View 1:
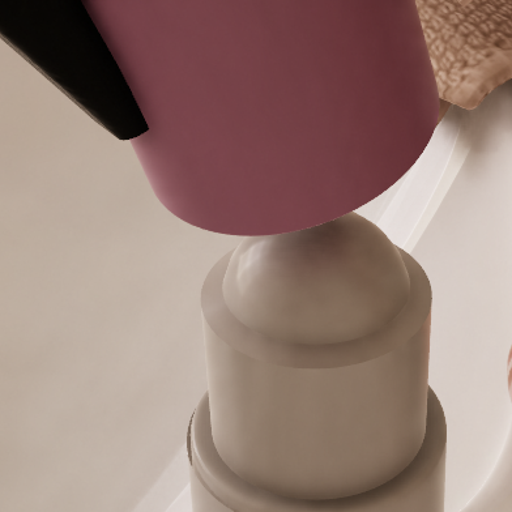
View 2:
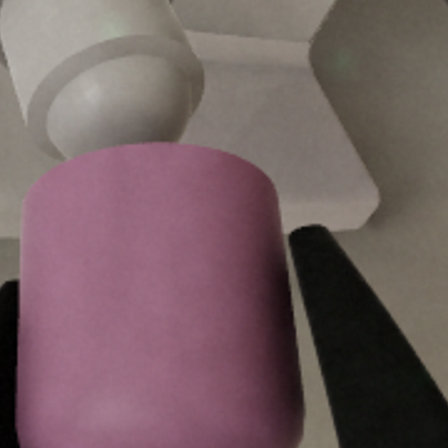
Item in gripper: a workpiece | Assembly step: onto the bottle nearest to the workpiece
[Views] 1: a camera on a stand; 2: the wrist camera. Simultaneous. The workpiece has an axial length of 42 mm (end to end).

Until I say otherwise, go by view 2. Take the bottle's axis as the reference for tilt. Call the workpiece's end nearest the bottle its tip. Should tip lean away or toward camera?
away
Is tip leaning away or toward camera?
toward
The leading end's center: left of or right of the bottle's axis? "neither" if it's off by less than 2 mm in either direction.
neither
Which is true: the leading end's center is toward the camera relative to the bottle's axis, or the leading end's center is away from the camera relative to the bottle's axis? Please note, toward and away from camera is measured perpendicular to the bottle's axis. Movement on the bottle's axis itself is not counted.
Toward
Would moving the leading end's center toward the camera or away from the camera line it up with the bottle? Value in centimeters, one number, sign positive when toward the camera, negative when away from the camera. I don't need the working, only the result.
-0.29
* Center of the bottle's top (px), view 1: x=315, y=222
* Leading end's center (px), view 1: x=291, y=128
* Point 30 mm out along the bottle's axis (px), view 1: x=311, y=3
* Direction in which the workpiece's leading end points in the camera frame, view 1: [0.22, 0.65, 0.72]
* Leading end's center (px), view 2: x=150, y=212
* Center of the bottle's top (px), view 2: x=138, y=155
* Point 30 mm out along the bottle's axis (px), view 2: x=206, y=315
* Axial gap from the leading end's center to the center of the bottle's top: 1.25 cm
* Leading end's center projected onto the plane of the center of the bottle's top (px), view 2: x=124, y=149
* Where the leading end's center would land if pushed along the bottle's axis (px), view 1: x=294, y=213
